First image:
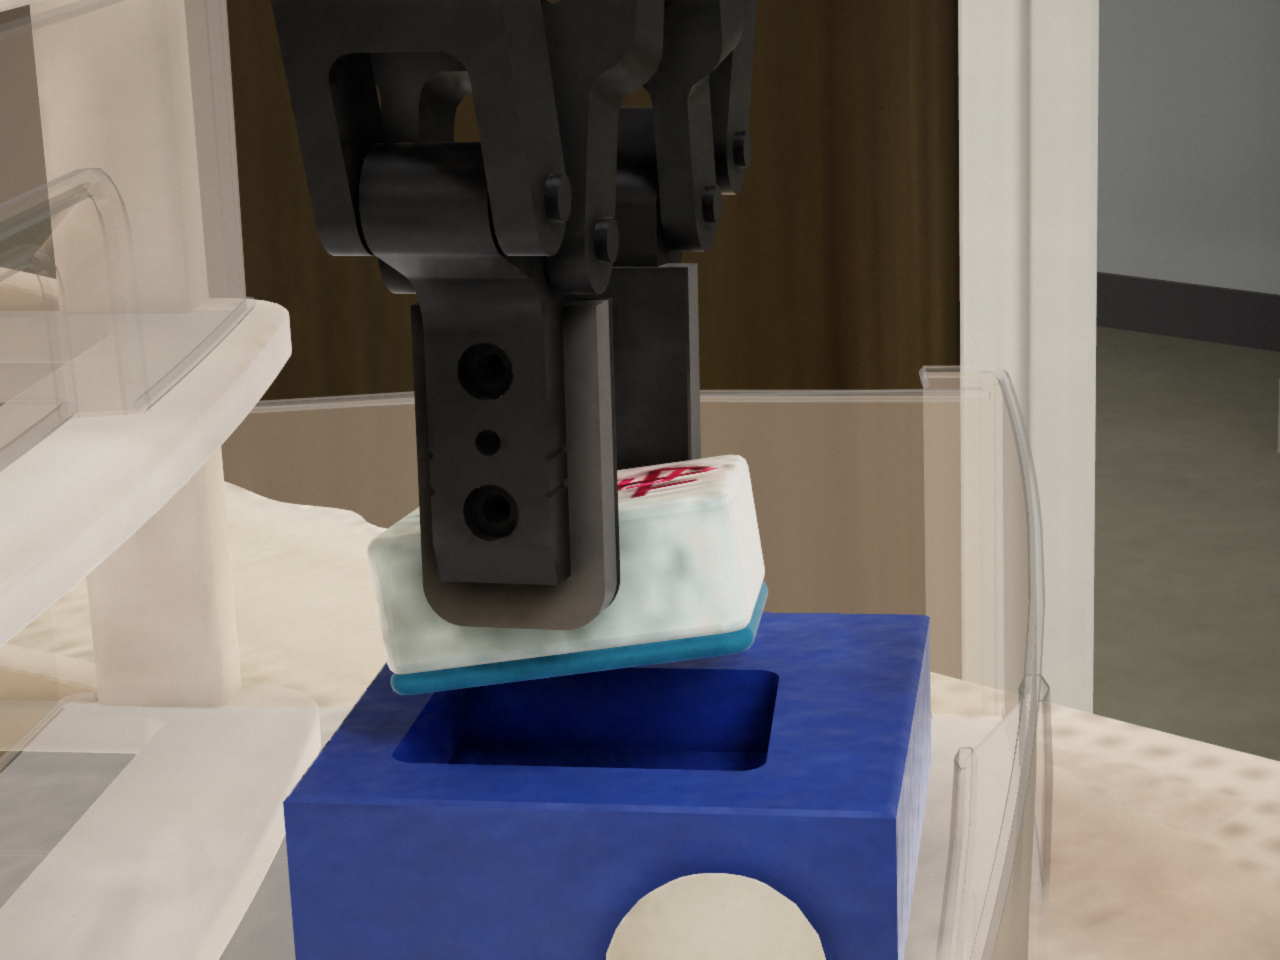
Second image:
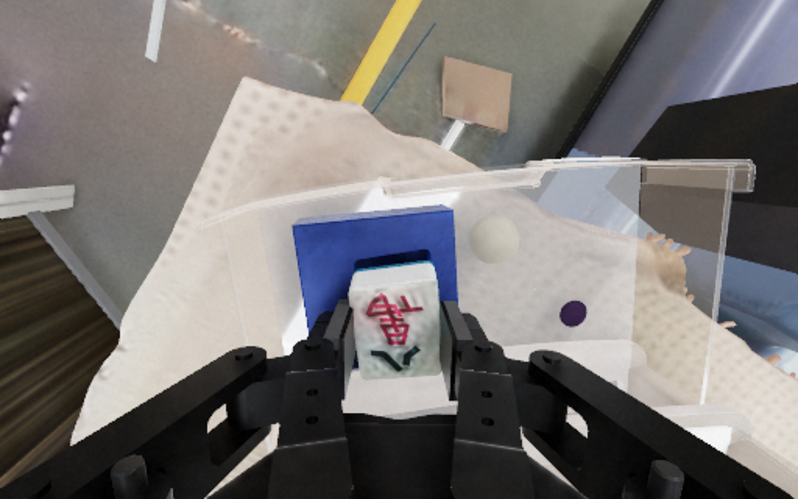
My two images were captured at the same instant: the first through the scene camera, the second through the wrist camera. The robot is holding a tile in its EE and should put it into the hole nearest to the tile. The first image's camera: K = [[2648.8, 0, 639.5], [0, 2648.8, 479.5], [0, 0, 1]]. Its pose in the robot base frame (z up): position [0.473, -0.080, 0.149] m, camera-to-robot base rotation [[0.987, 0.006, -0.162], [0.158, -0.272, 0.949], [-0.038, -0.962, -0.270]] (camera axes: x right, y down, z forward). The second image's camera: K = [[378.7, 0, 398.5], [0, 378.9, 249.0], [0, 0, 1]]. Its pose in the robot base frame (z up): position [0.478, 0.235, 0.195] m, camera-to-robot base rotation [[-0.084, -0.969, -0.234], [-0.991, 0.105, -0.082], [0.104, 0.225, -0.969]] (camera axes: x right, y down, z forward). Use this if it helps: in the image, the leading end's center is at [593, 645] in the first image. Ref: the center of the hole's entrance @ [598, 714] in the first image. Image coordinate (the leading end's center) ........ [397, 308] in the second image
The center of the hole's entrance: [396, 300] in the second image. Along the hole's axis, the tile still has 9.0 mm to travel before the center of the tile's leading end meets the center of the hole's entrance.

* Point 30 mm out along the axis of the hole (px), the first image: [587, 483]
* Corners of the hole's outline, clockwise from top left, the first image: [452, 664], [792, 670], [761, 771], [386, 762]
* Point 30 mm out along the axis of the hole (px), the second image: [403, 328]
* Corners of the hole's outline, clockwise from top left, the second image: [352, 257], [430, 248], [436, 340], [363, 350]
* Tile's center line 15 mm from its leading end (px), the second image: [397, 328]
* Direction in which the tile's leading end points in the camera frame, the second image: [0.00, -0.37, 0.93]
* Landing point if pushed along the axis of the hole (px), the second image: [395, 301]
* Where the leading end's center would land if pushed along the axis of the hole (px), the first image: [596, 713]
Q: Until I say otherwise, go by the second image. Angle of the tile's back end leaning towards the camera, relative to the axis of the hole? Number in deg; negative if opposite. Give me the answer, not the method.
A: -7
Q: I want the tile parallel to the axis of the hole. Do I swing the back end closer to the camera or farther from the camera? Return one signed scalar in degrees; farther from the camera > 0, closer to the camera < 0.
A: -7
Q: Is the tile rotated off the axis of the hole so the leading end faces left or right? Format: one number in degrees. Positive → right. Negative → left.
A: +8
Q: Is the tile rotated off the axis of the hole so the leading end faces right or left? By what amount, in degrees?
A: Right, 8°
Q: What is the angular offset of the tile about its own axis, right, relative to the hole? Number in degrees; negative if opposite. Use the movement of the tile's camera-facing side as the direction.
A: 0
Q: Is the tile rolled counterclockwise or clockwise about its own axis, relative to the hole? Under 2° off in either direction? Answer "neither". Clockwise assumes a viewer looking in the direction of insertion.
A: neither
